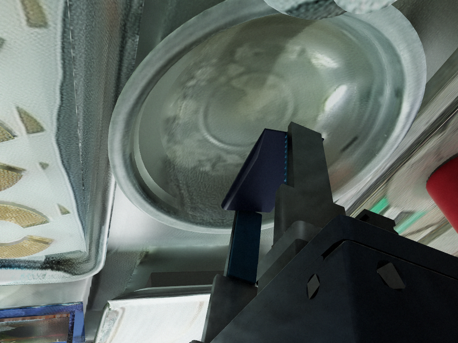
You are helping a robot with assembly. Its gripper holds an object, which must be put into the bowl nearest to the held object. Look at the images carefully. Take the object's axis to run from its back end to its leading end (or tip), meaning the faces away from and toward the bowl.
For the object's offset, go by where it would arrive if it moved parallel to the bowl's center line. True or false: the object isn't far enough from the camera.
True
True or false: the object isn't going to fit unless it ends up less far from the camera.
False
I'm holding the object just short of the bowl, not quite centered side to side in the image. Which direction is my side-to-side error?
Leftward.
